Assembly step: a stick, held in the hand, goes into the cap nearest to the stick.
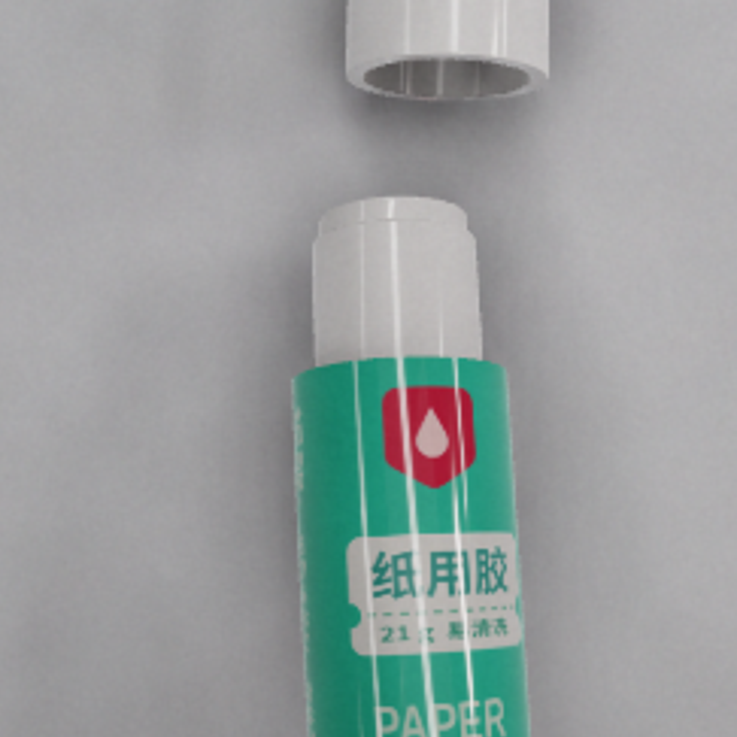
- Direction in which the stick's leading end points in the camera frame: [-0.06, -0.96, 0.26]
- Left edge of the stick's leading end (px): (319, 223)
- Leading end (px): (392, 219)
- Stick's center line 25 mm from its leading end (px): (402, 427)
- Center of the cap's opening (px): (447, 79)
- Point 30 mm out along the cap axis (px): (444, 321)
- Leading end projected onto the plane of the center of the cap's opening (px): (395, 73)
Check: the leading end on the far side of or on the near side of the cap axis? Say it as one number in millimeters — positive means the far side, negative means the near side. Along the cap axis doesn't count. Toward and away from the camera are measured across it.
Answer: -3.1
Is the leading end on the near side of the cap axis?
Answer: Yes
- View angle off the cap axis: 77°
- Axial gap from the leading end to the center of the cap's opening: 18.1 mm
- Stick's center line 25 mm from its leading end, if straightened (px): (390, 429)
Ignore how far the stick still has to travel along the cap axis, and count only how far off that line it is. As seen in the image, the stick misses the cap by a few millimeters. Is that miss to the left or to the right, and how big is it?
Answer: To the left, 6.4 mm
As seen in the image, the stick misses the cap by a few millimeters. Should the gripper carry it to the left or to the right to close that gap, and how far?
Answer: To the right, 6.4 mm
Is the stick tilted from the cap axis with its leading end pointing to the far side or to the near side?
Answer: Far side
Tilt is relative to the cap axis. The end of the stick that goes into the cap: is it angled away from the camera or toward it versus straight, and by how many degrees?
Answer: Away from the camera, 11°
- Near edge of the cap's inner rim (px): (449, 58)
